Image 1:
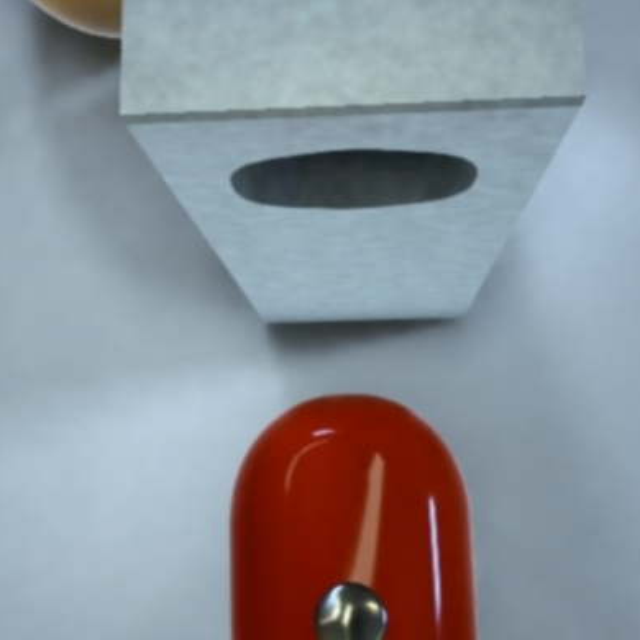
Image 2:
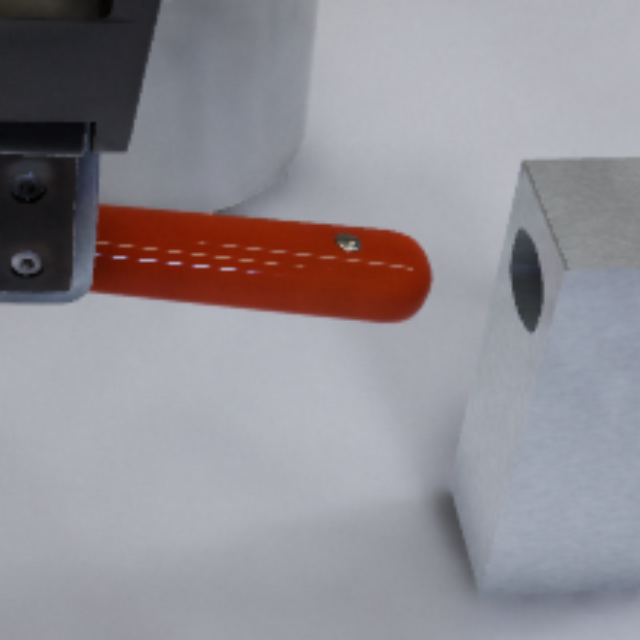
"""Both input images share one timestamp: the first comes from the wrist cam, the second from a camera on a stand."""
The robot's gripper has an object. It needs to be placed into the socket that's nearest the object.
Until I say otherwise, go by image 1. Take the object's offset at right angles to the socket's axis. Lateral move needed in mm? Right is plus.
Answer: 1 mm

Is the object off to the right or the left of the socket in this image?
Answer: The left

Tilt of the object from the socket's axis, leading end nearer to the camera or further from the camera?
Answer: Further

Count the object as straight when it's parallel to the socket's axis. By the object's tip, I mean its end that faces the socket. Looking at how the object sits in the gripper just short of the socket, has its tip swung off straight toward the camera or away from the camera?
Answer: Its tip has swung 9° away from the camera.

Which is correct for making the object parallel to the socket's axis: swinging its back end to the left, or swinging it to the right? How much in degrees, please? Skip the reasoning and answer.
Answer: Left, 1°
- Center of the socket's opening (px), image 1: (353, 182)
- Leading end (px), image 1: (345, 397)
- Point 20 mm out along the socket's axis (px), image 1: (360, 429)
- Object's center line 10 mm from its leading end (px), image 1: (350, 527)
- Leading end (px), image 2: (428, 280)
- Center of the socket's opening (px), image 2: (526, 280)
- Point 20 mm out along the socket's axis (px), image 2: (416, 283)
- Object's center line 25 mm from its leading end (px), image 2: (292, 268)
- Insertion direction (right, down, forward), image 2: [0.99, -0.04, 0.13]
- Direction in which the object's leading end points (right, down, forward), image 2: [0.97, 0.06, 0.25]
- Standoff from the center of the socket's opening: 1.7 cm
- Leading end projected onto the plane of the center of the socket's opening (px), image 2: (524, 277)
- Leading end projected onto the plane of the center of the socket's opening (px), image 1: (340, 184)

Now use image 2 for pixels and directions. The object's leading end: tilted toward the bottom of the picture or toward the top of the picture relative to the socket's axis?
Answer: Down

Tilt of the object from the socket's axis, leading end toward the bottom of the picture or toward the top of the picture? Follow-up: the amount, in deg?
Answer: Down, 6°
